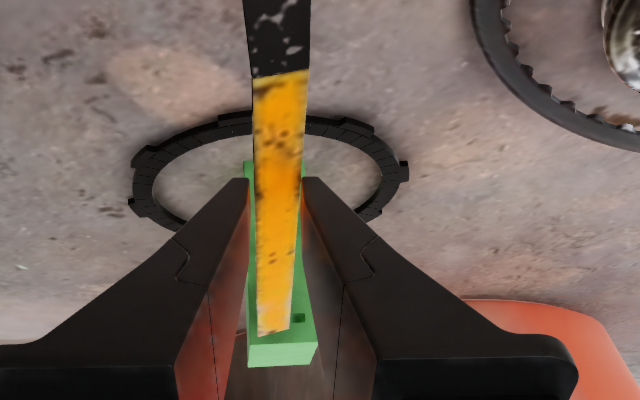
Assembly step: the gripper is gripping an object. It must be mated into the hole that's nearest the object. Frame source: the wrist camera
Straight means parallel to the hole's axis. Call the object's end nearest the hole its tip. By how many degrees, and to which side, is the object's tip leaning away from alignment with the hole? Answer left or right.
4 degrees, right
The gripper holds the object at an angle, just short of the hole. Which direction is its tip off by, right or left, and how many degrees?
Right, 4 degrees
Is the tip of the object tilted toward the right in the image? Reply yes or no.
yes
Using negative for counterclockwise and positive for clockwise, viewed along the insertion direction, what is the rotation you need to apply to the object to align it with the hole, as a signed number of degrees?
+12°
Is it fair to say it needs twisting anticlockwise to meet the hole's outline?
No
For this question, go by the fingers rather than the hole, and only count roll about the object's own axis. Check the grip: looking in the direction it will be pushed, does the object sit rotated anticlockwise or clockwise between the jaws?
It sits rotated anticlockwise between the jaws.
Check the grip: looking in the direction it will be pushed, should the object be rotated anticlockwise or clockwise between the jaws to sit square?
It should be rotated clockwise between the jaws.
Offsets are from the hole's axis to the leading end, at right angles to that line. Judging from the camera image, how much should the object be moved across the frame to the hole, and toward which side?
3 mm toward the right
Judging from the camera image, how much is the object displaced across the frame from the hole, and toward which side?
3 mm toward the left
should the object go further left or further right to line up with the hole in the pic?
further right
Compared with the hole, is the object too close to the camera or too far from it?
Too close
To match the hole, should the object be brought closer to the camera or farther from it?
Farther
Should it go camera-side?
No.
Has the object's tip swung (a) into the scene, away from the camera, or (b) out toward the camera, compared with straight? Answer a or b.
b
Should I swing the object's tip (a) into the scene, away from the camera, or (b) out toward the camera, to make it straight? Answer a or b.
a
